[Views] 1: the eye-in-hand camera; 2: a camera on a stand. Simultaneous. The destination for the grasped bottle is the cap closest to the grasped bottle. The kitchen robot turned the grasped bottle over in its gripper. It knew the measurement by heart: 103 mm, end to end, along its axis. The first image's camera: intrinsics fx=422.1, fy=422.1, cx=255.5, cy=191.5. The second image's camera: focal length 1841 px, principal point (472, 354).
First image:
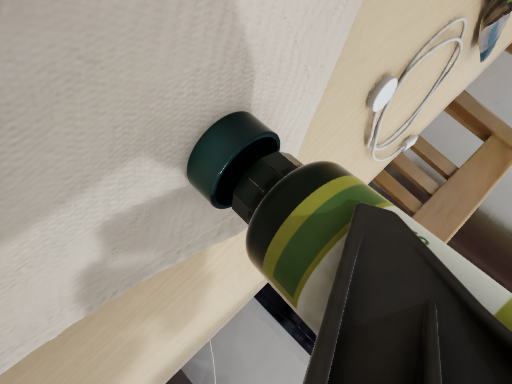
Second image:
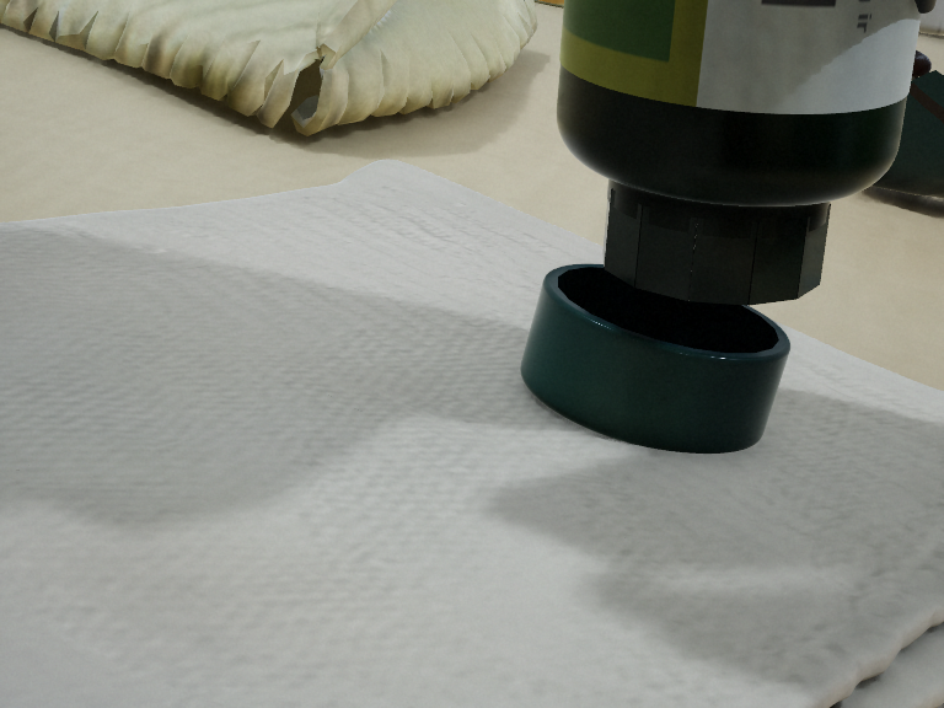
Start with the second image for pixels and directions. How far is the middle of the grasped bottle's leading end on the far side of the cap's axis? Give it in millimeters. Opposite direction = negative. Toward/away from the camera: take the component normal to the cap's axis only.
1.9
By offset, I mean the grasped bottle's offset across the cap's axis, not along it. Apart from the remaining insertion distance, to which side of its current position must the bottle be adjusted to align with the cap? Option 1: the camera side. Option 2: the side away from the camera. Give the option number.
1
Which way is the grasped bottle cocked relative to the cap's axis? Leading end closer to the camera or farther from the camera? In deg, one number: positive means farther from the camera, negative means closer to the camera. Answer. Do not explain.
4
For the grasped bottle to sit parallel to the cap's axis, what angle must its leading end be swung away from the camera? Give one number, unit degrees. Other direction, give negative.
-4
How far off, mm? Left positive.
-4.3 mm
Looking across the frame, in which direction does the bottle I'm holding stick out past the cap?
To the right.
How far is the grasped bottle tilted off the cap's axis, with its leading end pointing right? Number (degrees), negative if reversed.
9
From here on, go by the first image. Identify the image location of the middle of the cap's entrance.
(247, 172)
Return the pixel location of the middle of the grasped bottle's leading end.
(264, 185)
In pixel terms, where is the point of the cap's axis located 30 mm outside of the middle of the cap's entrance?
(301, 220)
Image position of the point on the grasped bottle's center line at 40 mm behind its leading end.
(334, 249)
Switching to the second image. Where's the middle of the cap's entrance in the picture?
(667, 309)
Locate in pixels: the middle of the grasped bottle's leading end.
(709, 267)
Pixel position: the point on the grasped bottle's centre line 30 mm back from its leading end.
(732, 72)
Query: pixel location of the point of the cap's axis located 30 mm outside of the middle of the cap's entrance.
(722, 120)
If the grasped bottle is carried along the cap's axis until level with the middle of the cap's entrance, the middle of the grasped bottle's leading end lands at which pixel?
(696, 313)
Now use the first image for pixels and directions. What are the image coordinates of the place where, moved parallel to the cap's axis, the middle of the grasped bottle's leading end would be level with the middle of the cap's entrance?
(251, 174)
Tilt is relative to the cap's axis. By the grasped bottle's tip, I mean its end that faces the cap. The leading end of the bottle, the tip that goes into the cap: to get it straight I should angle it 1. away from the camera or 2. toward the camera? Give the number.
2
